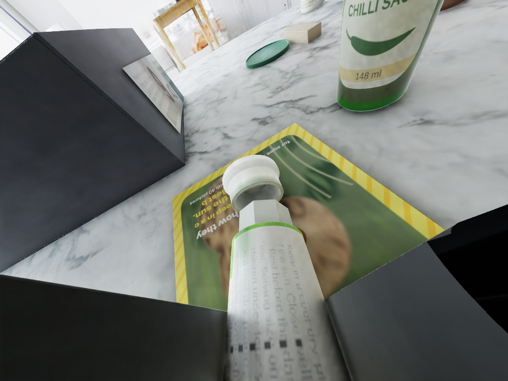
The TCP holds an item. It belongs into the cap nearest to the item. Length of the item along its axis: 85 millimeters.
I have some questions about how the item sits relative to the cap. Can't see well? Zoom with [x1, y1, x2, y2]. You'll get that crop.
[130, 121, 390, 381]
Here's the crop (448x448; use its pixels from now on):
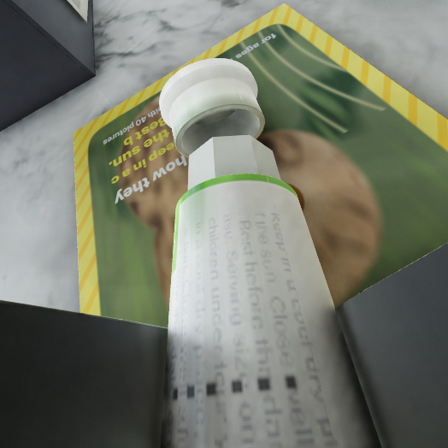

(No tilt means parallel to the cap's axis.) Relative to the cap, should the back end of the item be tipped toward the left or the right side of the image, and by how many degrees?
Toward the right side, 9 degrees

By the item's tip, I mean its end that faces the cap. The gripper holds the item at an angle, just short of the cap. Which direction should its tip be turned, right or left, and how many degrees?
Left, 9 degrees

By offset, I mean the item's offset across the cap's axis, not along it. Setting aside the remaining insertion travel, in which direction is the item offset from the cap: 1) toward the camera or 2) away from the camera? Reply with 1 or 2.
1

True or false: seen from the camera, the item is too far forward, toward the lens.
True

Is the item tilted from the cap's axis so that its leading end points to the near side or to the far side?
Far side
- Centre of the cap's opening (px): (221, 135)
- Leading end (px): (230, 164)
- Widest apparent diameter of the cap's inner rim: 81 px
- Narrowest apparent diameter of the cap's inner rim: 44 px
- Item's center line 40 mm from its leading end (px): (255, 361)
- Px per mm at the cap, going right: 3.2
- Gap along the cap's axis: 11.3 mm
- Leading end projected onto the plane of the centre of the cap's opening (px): (219, 131)
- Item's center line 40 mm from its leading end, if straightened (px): (294, 352)
